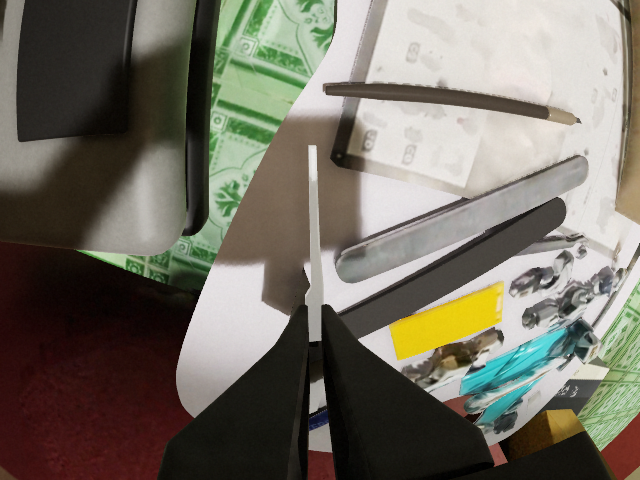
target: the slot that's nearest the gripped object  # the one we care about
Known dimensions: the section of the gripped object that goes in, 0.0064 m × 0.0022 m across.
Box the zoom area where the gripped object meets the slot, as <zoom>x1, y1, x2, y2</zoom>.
<zoom>260, 270, 360, 370</zoom>
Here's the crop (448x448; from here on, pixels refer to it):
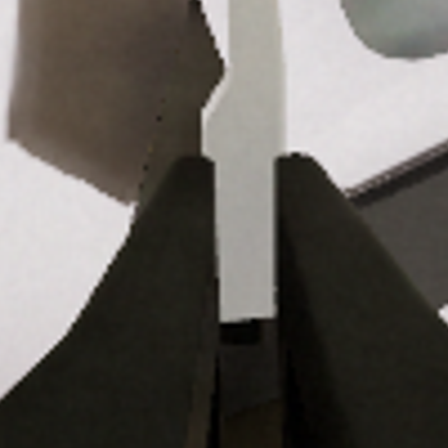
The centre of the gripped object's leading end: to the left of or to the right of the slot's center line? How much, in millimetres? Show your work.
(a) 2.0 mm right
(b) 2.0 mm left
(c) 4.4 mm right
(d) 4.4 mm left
Leading end at [247, 315], slot at [220, 329]
Gap along the axis ≈ 2.6 mm
Pushed straight in, it lands at [242, 337]
Its miss has a component of 23.5 px right
Scale that way ≈ 11.71 px/mm
Offset = 23.5 / 11.71 = 2.0 mm
Answer: a
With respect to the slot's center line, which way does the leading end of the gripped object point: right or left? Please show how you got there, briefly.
Leading end at [247, 315]
20 mm back along its center line: [240, 129]
If it were straight, that would be at [292, 123]
The difference has a component of 48.7 px left
At about 13.1 px/mm, that's 48.7 / 13.1 = 3.7 mm
Its tail end leans asin(3.7 / 20) = 11° that way, so its leading end points right
Answer: Right
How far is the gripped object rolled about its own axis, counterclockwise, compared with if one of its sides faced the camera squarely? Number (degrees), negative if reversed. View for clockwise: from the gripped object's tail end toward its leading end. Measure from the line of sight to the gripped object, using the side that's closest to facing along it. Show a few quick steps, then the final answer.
Across its leading end, its midline runs from [211, 319] to [284, 311]
Square to the camera, that would run from [211, 316] to [284, 313]
So it's rolled about 6° counterclockwise
Answer: 6
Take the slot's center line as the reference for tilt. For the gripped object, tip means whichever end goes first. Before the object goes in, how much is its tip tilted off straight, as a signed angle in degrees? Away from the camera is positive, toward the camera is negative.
+5°
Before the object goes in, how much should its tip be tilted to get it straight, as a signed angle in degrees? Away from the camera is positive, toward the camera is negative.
-5°
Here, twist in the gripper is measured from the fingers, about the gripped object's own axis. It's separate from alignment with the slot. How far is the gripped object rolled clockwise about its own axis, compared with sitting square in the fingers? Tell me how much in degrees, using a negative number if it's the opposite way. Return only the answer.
-5
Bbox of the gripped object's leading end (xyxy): [210, 302, 285, 326]
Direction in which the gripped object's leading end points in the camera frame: [0.02, 0.89, 0.45]
